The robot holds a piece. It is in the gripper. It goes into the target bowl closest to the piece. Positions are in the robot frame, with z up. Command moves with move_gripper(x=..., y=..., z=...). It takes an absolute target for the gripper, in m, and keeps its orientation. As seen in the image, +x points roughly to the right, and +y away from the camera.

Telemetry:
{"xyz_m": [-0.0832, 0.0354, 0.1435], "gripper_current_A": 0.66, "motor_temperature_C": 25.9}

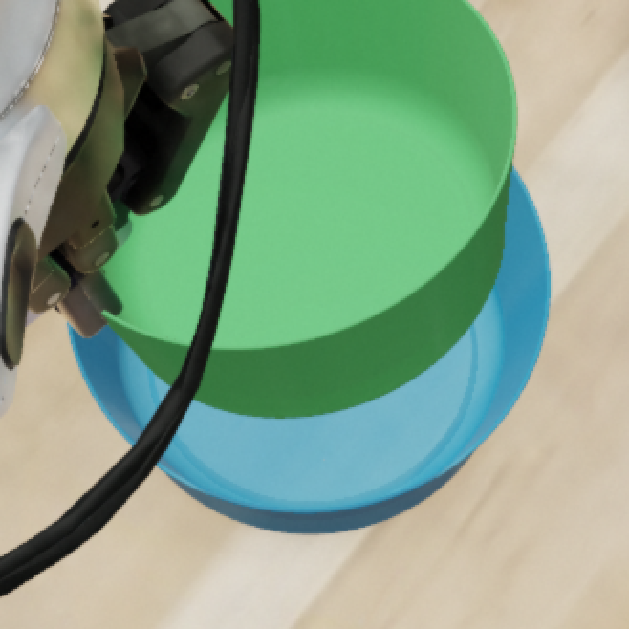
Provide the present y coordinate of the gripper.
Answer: 0.0354
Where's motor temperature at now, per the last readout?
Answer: 25.9 C
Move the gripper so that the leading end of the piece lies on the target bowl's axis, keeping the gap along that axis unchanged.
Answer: move_gripper(x=-0.0841, y=0.0425, z=0.1435)
